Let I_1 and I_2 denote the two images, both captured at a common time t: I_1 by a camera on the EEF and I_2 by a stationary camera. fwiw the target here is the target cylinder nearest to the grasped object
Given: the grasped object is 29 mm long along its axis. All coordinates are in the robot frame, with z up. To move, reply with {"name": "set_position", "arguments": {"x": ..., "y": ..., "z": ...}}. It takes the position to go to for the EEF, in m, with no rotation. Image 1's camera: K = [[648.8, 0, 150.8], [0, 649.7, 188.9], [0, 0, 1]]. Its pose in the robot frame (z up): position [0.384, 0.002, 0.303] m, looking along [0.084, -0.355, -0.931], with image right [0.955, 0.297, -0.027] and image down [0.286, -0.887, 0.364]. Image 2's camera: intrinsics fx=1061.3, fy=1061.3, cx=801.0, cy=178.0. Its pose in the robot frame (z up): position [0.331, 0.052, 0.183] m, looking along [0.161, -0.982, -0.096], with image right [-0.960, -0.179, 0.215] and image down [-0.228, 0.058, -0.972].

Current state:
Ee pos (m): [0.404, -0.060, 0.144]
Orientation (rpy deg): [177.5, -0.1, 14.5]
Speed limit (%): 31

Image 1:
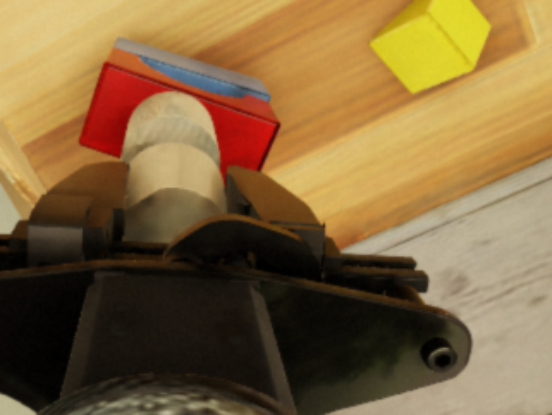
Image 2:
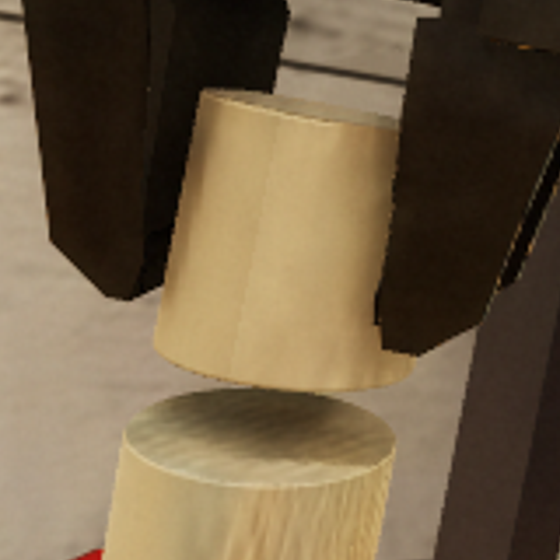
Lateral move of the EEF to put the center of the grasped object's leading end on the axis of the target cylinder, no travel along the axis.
{"name": "set_position", "arguments": {"x": 0.402, "y": -0.055, "z": 0.144}}
